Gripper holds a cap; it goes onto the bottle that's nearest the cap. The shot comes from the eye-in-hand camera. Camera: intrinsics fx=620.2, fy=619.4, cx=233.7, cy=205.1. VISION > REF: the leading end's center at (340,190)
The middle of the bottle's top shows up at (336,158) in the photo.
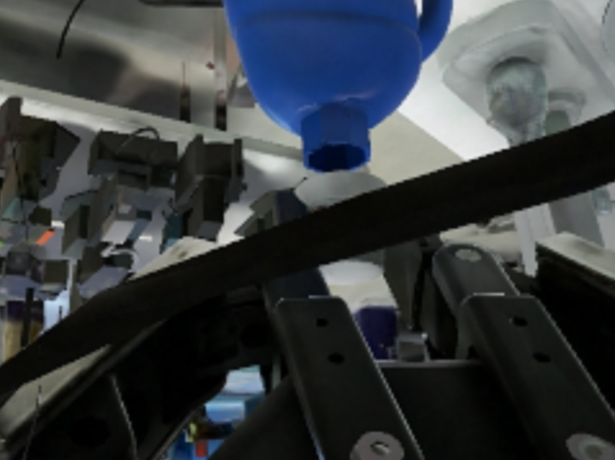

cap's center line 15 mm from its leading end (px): (344,243)
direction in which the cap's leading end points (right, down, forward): [0.00, -0.91, 0.41]
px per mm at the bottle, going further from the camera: 1.7
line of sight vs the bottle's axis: 62°
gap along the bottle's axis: 12.1 mm
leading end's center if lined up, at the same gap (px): (340,197)
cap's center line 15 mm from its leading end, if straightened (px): (345,243)
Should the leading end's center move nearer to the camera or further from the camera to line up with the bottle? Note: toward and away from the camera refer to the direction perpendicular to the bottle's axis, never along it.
further
